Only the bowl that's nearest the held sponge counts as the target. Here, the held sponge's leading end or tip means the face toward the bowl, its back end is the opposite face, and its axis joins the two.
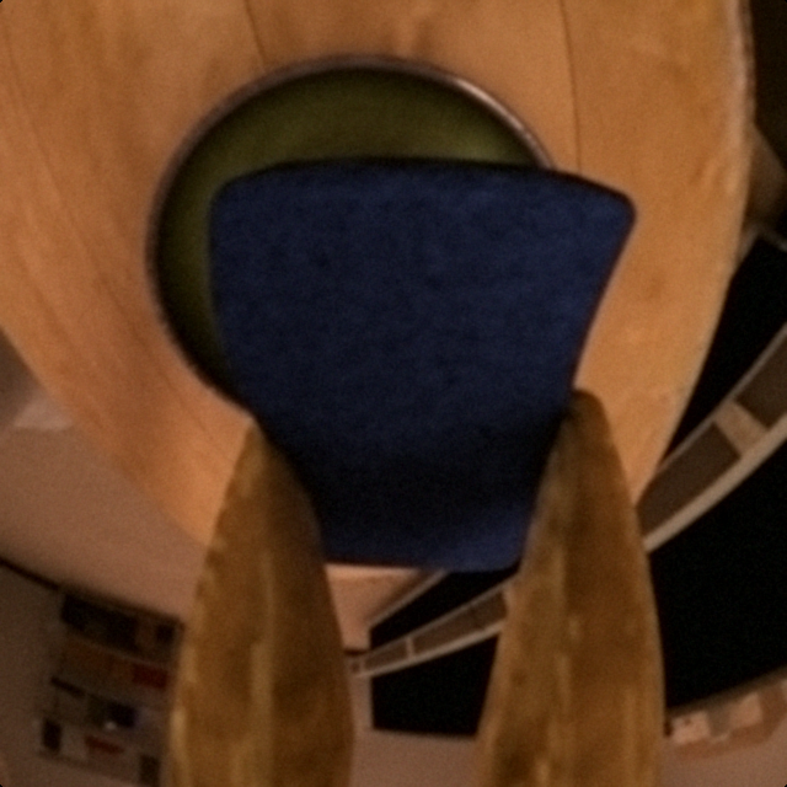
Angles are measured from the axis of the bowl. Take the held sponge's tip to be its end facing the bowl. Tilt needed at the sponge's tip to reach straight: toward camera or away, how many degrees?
Toward, 4°
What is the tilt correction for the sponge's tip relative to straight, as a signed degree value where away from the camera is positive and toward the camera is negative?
-4°
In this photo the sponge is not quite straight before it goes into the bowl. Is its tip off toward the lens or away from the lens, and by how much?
Away from the lens, 4°
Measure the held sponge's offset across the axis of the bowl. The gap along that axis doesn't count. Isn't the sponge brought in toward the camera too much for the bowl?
Yes
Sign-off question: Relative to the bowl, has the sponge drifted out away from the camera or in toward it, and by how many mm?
In toward the camera, 16.3 mm
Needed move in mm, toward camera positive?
-16.3 mm
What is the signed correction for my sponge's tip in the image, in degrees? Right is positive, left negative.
-5°
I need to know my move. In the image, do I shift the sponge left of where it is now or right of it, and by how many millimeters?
Left of it, 18.7 mm
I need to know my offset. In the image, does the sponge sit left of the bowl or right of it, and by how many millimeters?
Right of it, 18.7 mm
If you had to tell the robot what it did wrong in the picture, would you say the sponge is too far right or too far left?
I'd say it's too far right.
